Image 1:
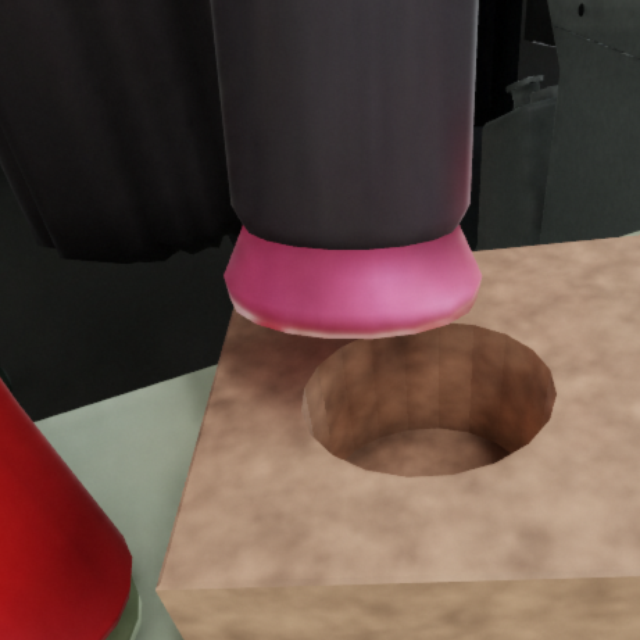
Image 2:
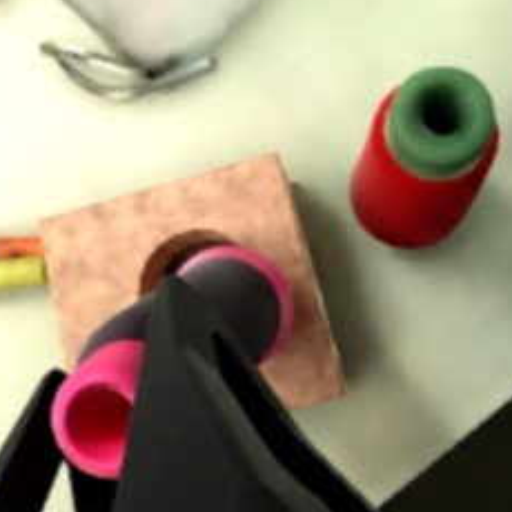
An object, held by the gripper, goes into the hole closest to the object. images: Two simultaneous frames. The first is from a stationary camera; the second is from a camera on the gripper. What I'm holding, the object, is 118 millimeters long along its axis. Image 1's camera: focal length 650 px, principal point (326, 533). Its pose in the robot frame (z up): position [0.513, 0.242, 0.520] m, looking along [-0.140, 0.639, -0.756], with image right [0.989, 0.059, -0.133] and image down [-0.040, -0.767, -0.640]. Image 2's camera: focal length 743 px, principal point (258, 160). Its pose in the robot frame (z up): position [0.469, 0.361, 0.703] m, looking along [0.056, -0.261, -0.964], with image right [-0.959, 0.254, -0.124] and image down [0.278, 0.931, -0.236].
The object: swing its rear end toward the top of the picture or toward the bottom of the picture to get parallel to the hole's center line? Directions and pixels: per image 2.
Up

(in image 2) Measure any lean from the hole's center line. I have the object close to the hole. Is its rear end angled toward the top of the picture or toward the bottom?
Bottom

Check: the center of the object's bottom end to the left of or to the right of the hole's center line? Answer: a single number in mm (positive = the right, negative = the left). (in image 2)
+13

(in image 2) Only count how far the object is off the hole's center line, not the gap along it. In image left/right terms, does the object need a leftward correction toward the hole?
Yes

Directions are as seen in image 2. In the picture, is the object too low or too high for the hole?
It's too low in the picture.

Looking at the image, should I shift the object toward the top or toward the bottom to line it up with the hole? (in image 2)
Shift it toward the top of the image.
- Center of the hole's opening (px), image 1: (424, 390)
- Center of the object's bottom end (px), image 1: (352, 292)
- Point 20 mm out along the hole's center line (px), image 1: (422, 278)
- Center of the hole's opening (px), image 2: (198, 288)
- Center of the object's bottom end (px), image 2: (230, 307)
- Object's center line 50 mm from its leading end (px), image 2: (189, 341)
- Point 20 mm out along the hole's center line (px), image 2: (185, 283)
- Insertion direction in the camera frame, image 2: [0.12, 0.24, 0.96]
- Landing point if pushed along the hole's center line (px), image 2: (237, 308)
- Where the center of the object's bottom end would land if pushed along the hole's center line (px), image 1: (359, 359)

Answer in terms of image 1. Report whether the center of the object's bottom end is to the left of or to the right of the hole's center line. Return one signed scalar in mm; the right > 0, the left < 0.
-11

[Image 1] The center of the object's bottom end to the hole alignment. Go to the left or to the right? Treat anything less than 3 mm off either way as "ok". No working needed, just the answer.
Right
